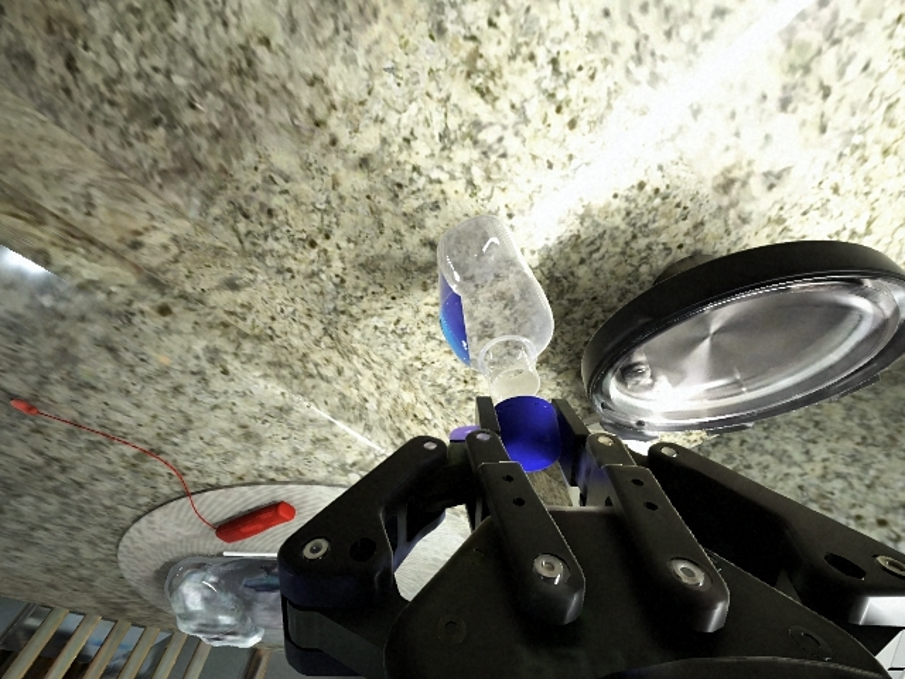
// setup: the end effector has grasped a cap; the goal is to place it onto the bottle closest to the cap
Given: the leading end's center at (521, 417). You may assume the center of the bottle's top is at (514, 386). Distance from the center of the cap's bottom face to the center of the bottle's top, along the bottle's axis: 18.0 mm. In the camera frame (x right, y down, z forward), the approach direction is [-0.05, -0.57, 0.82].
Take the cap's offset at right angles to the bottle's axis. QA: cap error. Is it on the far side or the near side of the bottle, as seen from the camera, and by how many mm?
Far side, 2 mm
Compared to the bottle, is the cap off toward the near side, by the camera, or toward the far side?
Toward the far side, 2 mm.
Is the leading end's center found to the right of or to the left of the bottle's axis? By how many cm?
0.1 cm left
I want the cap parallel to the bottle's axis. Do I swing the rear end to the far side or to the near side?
Near side
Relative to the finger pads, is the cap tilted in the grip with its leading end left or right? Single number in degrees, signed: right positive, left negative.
0
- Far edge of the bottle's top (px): (519, 403)
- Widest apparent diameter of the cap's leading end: 67 px
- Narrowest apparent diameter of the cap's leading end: 41 px
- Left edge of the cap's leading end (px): (489, 422)
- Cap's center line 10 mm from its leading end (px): (524, 436)
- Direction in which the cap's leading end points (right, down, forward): [0.03, -0.64, 0.76]
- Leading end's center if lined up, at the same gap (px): (522, 413)
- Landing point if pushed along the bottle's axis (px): (514, 389)
